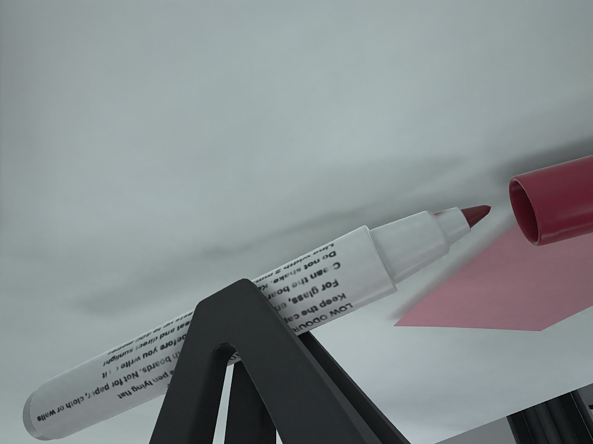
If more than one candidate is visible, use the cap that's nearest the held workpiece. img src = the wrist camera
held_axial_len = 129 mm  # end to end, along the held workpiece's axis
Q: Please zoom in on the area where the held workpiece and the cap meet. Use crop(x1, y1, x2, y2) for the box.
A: crop(353, 90, 593, 330)
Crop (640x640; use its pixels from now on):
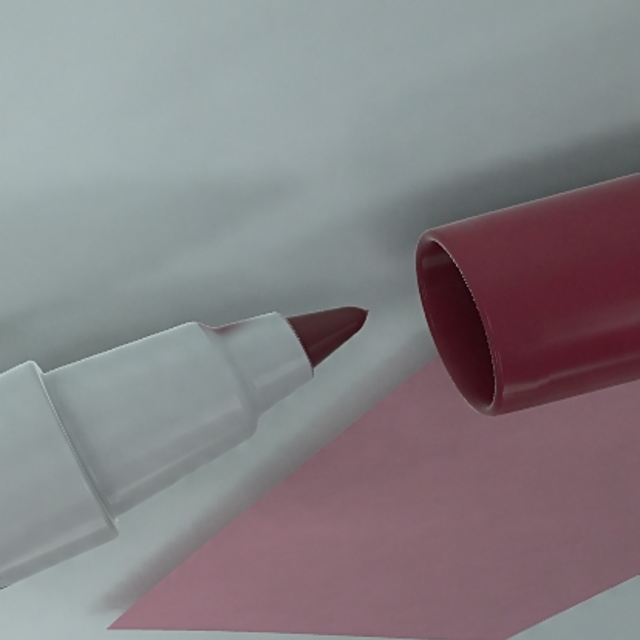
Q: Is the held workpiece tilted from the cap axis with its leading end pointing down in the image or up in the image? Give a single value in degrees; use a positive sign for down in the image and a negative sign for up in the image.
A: -10.4
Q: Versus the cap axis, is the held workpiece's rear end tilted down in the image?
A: Yes
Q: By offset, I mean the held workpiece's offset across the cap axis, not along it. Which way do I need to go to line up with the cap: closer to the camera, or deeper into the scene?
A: Deeper into the scene.
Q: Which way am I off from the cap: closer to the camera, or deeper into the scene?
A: Closer to the camera.
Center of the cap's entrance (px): (453, 323)
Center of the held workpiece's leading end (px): (369, 310)
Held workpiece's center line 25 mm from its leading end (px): (77, 446)
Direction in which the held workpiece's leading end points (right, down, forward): [0.87, -0.45, -0.21]
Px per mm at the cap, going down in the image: 12.7
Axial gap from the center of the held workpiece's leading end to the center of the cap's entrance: 6 mm
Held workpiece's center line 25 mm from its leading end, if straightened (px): (58, 395)
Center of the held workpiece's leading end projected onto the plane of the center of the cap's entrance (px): (453, 287)
